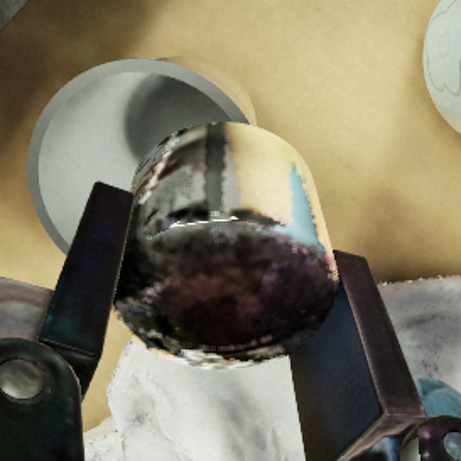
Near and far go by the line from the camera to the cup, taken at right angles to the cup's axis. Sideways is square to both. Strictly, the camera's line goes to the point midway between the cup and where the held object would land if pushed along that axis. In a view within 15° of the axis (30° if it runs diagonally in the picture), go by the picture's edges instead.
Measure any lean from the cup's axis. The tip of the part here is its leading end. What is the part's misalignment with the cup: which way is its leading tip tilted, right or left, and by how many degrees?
Left, 10 degrees
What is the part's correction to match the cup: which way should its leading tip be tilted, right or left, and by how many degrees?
Right, 10 degrees
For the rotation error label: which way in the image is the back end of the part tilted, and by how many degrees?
Right, 10°
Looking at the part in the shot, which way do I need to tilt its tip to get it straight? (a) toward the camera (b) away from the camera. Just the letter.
b
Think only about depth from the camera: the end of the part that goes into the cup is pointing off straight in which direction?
Toward the camera
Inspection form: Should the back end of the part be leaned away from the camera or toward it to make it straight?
The back end should be leaned 14° toward the camera.
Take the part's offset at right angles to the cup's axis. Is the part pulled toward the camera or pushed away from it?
pulled
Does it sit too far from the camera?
No.
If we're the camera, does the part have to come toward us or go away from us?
away from us
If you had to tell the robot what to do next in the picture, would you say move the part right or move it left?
I'd say move it left.
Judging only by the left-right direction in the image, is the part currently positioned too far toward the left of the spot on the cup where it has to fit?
No
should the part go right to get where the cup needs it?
no
